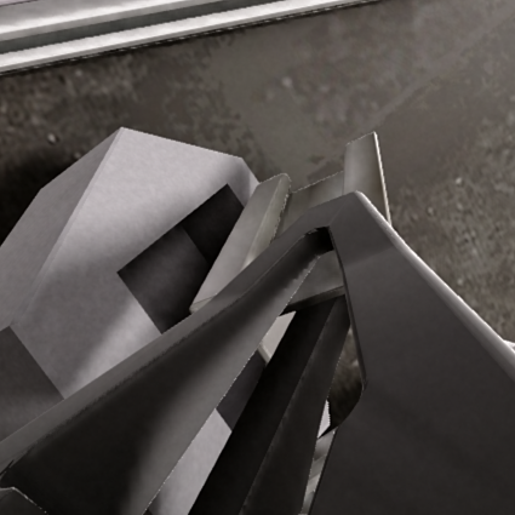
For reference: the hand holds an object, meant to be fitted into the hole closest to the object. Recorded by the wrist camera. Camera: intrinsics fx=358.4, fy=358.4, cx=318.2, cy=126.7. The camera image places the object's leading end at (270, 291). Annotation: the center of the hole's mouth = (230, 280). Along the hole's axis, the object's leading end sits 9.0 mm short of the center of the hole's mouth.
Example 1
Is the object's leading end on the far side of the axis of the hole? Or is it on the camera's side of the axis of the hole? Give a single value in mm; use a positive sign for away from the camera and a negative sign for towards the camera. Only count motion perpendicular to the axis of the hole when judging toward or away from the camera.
4.4
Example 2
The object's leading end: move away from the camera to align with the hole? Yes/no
no
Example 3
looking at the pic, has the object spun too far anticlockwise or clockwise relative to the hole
anticlockwise
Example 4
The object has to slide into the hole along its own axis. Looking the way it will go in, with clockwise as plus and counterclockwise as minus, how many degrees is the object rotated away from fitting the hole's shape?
-8°
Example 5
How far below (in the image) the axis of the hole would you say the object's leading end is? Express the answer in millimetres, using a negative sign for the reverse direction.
8.4
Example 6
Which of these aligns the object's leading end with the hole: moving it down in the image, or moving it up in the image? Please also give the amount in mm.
up, 8.4 mm
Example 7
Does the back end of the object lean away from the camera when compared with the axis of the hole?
yes
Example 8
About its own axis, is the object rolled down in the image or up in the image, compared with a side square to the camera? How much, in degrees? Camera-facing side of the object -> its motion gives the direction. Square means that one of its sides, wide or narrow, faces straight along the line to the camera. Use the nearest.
down, 36°
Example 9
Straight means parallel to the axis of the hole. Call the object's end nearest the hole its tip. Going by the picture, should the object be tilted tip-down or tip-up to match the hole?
tip-down
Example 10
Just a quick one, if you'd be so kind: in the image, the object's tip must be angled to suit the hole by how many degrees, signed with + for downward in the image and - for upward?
+5°
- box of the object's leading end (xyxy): [186, 185, 316, 448]
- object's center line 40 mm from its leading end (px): (389, 248)
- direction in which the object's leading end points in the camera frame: [-0.88, 0.42, 0.23]
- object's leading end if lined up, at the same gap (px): (252, 269)
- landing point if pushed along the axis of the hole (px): (248, 302)
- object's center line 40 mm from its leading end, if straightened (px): (381, 237)
